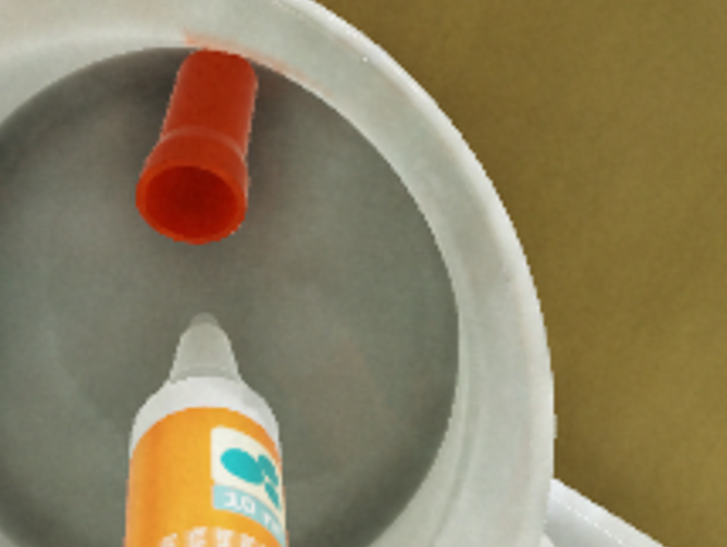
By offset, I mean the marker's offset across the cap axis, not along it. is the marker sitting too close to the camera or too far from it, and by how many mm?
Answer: too far from the camera, 1.9 mm
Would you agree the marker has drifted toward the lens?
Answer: No
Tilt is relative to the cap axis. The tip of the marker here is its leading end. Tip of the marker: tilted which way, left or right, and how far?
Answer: 6° to the left
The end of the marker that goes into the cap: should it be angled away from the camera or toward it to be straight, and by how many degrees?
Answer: Toward the camera, 17°
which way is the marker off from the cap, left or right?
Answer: right
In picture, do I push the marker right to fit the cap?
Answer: No
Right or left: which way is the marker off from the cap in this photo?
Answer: It's off to the right.
